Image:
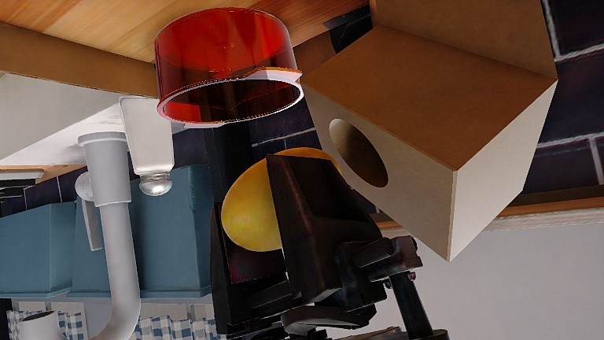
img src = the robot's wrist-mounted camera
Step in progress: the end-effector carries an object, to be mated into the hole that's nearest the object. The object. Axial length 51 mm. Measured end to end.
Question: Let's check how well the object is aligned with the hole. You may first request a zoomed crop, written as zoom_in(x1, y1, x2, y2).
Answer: zoom_in(180, 60, 440, 320)
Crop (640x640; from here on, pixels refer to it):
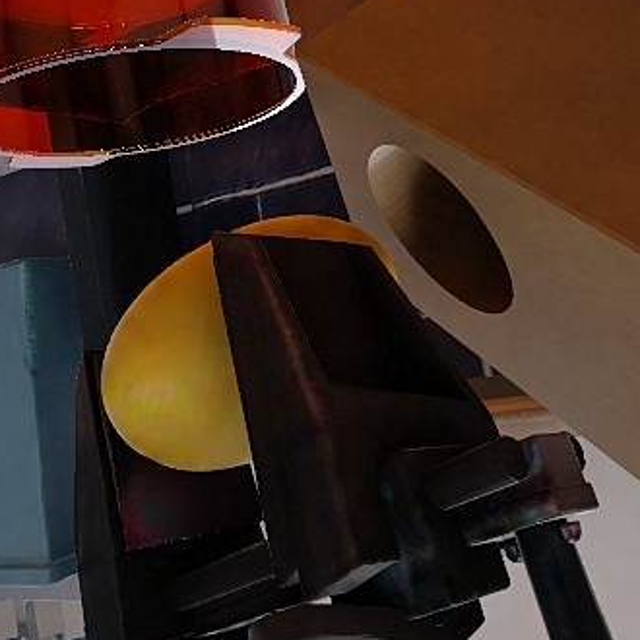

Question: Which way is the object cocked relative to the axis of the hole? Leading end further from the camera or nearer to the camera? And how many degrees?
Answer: Further, 4 degrees

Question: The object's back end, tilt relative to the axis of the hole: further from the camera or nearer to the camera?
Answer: Nearer

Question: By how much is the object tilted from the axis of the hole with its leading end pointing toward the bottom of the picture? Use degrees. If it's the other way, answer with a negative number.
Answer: +5
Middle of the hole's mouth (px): (437, 232)
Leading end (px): (382, 255)
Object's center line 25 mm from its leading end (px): (258, 335)
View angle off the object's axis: 68 degrees
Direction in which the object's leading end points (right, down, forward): [0.81, -0.51, 0.29]
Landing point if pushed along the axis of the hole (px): (426, 220)
